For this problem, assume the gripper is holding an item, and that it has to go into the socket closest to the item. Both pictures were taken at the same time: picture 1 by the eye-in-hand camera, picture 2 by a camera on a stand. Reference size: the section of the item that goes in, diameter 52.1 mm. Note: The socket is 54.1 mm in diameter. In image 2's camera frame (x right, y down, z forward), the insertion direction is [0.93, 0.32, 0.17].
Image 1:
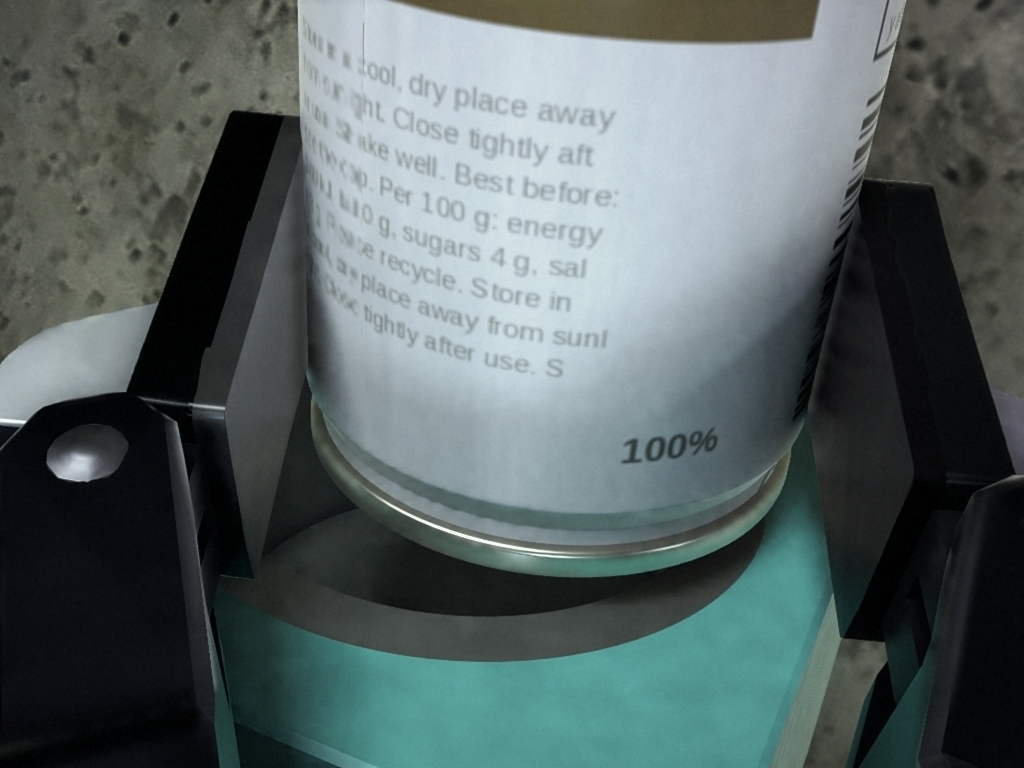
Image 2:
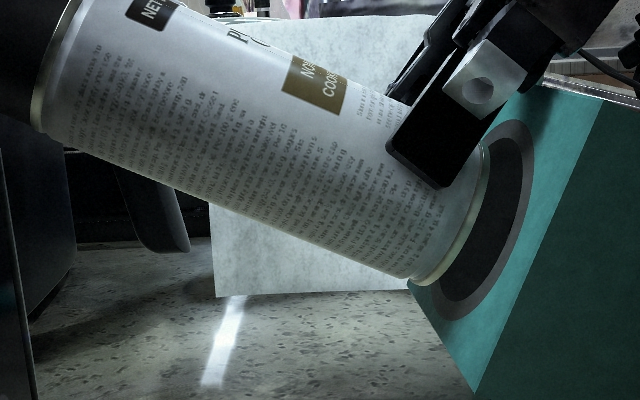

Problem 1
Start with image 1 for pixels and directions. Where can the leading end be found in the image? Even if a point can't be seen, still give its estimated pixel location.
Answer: [549, 423]

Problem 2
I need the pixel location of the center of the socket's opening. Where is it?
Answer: [467, 460]

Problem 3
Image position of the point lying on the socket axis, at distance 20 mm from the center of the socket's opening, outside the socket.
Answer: [479, 296]

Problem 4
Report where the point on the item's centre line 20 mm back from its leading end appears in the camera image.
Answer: [568, 256]

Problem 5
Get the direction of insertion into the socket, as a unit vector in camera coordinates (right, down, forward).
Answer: [-0.08, 0.88, 0.47]

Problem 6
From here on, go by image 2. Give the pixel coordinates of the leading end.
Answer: [449, 213]

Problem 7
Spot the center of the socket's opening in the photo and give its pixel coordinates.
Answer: [477, 218]

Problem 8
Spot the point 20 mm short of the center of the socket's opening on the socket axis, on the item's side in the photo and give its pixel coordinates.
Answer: [419, 198]

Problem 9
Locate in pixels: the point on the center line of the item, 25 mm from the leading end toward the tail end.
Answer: [380, 183]

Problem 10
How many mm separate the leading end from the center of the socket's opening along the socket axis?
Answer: 6 mm

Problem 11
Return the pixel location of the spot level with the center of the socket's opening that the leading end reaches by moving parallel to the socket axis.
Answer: [466, 219]

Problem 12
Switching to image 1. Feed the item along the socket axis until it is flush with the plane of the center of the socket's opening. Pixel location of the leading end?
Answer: [544, 471]

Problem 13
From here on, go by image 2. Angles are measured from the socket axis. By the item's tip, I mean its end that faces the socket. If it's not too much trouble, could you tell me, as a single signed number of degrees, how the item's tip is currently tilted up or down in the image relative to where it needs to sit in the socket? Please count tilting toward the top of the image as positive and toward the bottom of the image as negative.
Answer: -3°

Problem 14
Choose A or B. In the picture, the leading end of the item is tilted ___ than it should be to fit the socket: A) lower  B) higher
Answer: A

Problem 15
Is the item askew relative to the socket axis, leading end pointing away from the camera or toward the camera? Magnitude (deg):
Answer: 1° toward

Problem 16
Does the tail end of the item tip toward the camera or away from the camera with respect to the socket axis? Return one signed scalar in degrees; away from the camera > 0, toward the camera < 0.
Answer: 1

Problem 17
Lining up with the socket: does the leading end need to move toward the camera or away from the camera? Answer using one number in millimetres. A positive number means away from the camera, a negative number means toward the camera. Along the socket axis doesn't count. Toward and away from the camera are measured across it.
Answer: -9

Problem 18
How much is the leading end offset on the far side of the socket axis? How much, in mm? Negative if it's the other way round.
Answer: 9

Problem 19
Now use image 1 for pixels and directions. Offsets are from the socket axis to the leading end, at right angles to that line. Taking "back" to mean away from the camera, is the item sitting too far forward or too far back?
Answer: too far forward

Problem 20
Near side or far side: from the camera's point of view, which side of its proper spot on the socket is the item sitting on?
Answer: Near side
